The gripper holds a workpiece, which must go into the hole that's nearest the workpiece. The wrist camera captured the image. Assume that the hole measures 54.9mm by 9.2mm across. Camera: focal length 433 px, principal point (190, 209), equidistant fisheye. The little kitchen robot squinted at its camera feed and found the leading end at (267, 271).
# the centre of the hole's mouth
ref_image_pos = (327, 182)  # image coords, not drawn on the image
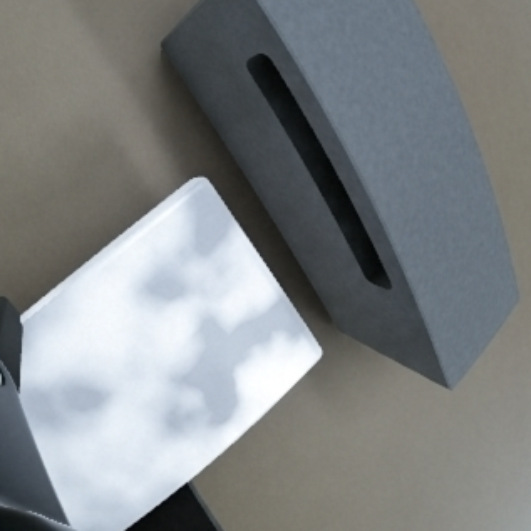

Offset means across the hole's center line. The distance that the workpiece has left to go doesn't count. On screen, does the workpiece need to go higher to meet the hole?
Yes
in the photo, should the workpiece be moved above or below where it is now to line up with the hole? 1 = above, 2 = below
1
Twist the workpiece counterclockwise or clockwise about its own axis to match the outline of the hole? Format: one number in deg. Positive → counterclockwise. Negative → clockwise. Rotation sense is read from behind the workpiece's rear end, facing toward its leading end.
-2
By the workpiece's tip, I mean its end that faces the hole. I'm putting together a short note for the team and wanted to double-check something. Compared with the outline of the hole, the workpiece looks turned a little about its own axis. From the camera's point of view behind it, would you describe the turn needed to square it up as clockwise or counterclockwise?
Clockwise
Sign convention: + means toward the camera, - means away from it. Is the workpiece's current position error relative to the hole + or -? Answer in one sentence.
The error is -.
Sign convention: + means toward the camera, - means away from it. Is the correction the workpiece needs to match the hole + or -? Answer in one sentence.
The correction is +.
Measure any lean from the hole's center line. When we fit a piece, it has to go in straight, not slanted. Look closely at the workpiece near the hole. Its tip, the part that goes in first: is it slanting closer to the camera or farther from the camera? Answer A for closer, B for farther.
B
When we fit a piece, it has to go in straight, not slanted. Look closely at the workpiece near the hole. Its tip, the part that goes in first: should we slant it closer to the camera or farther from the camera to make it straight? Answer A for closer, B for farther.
A
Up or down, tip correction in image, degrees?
Down 3°
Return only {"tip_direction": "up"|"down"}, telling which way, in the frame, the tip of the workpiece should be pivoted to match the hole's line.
{"tip_direction": "down"}
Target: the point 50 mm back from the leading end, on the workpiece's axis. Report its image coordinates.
(87, 428)
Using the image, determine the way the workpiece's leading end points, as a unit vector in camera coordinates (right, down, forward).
[0.74, -0.61, 0.28]
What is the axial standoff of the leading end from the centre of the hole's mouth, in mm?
16.1 mm
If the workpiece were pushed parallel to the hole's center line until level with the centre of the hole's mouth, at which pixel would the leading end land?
(319, 226)
